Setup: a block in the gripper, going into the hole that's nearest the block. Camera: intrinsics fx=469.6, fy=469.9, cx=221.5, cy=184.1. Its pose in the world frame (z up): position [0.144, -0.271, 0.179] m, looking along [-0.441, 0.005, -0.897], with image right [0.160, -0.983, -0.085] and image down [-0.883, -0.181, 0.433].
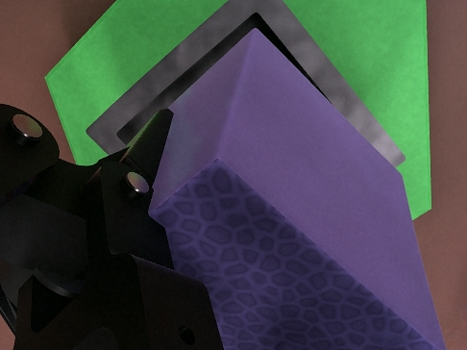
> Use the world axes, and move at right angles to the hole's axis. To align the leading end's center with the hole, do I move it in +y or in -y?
+y

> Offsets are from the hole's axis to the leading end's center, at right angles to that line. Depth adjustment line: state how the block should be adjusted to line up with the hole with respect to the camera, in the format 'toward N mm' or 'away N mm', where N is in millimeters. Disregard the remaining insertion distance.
away 2.6 mm

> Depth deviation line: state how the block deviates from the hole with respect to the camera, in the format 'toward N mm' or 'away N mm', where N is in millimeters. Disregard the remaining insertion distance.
toward 2.6 mm

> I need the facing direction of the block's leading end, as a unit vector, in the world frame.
[0.20, -0.03, -0.98]

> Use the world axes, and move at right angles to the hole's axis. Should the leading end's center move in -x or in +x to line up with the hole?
-x

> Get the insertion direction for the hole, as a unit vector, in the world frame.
[0.00, 0.00, -1.00]

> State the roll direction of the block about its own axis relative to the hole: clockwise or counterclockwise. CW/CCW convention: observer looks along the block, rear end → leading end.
counterclockwise

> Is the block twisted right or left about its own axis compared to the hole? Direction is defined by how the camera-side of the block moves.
left

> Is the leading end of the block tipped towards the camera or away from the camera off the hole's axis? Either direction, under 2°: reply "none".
towards

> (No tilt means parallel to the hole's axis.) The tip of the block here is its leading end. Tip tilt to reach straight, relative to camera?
11.0° away from the camera.
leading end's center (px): [253, 166]
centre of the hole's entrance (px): [243, 145]
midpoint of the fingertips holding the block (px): [230, 204]
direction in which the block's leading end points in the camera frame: [0.15, -0.59, 0.79]
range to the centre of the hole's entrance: 16.3 cm
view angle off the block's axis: 34.6°
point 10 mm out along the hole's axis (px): [241, 156]
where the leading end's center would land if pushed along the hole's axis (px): [255, 139]
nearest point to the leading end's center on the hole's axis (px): [239, 173]
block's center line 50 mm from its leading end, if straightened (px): [247, 265]
